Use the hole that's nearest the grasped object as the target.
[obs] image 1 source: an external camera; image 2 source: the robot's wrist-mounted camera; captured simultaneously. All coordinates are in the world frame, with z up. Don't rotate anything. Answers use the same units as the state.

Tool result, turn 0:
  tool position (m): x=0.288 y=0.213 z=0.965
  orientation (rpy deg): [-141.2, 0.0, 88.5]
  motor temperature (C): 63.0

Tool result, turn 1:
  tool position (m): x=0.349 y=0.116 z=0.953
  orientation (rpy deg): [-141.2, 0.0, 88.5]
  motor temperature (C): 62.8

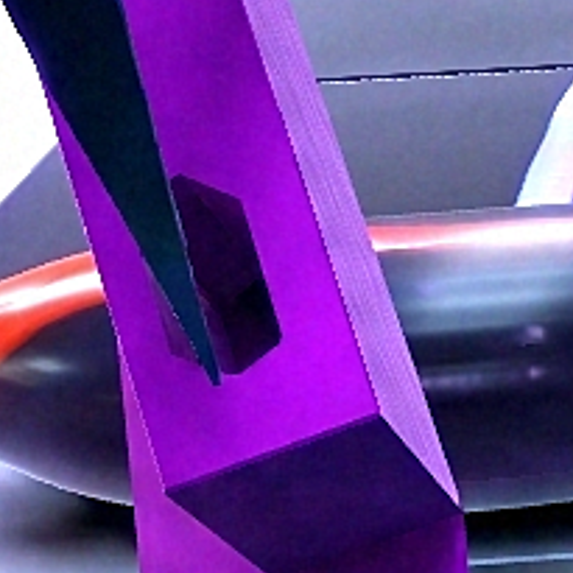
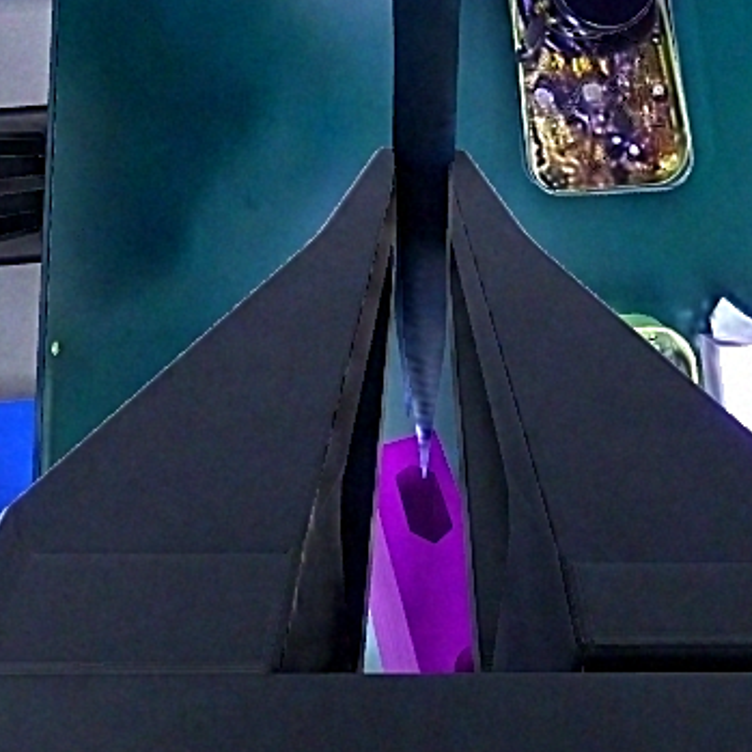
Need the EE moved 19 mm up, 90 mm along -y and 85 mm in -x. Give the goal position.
x=0.264 y=0.026 z=0.972
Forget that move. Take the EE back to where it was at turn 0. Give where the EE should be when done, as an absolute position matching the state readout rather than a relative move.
x=0.288 y=0.213 z=0.965
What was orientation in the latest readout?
[-141.2, 0.0, 88.5]
